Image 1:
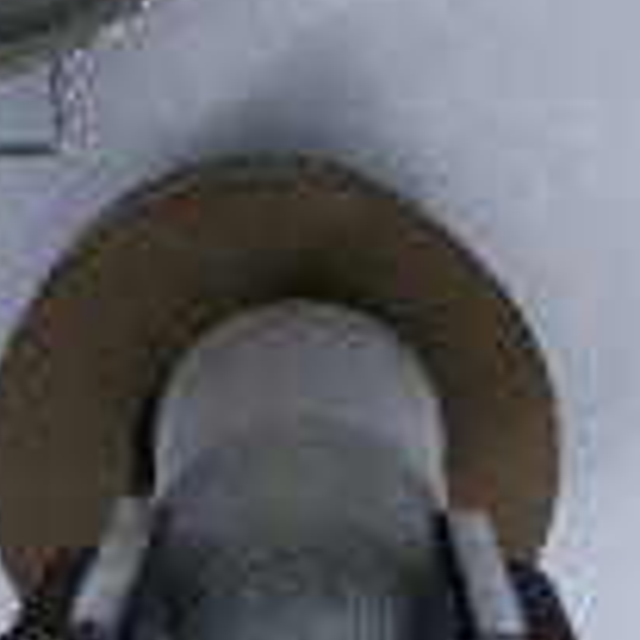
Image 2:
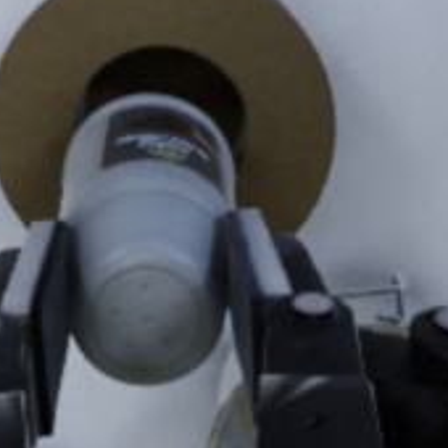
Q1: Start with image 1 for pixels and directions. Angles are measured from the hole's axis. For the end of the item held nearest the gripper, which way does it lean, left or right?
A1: left

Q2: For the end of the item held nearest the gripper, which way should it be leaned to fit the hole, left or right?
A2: right

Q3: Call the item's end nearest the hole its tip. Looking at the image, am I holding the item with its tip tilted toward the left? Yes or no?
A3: No

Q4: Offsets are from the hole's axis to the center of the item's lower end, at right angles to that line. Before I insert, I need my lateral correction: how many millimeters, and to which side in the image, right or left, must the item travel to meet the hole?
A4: 4.7 mm, left

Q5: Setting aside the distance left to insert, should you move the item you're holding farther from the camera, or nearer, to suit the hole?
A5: Farther
